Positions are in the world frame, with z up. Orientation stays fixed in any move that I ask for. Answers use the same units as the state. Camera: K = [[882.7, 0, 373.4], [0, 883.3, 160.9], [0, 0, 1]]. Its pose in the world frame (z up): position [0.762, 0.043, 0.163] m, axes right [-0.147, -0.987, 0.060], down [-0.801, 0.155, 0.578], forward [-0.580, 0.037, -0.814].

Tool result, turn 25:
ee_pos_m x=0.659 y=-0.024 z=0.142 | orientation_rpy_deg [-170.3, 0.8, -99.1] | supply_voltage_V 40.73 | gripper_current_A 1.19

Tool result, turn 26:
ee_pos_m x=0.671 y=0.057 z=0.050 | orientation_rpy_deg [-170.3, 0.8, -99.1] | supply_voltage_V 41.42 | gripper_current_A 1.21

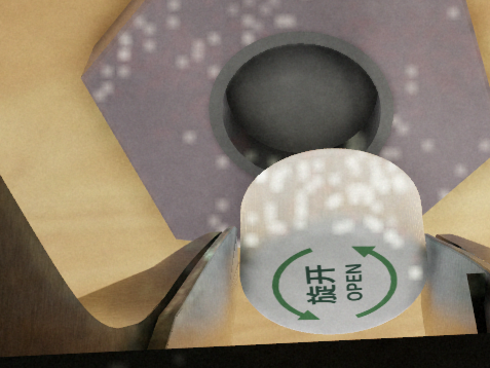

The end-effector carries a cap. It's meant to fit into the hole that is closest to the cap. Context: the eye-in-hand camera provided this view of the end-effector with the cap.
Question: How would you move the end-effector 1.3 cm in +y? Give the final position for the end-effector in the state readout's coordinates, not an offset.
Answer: x=0.671 y=0.070 z=0.050
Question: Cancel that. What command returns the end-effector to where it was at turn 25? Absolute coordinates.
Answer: x=0.659 y=-0.024 z=0.142
